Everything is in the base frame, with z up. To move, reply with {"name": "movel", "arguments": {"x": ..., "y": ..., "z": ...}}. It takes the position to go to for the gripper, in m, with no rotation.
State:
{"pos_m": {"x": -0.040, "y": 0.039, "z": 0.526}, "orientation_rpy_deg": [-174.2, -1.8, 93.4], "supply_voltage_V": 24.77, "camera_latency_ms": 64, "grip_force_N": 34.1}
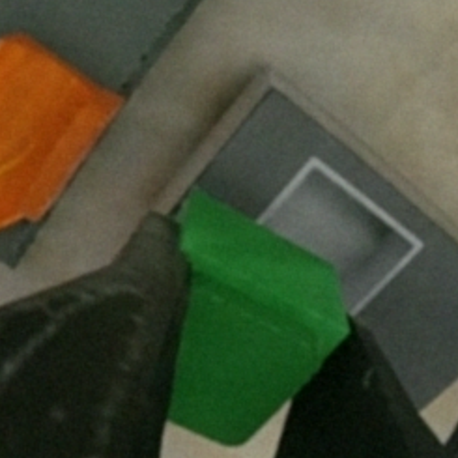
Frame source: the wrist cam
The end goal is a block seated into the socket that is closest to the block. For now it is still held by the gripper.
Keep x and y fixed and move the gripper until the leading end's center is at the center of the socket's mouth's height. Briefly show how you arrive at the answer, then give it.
Now at {"x": -0.040, "y": 0.039, "z": 0.526}
Move by {"x": 0.000, "y": 0.000, "z": -0.022}
x: -0.040 + 0.000 = -0.040
y: 0.039 + 0.000 = 0.039
z: 0.526 - 0.022 = 0.504
Answer: {"name": "movel", "arguments": {"x": -0.040, "y": 0.039, "z": 0.504}}
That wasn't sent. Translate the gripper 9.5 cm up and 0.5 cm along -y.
{"name": "movel", "arguments": {"x": -0.040, "y": 0.034, "z": 0.621}}
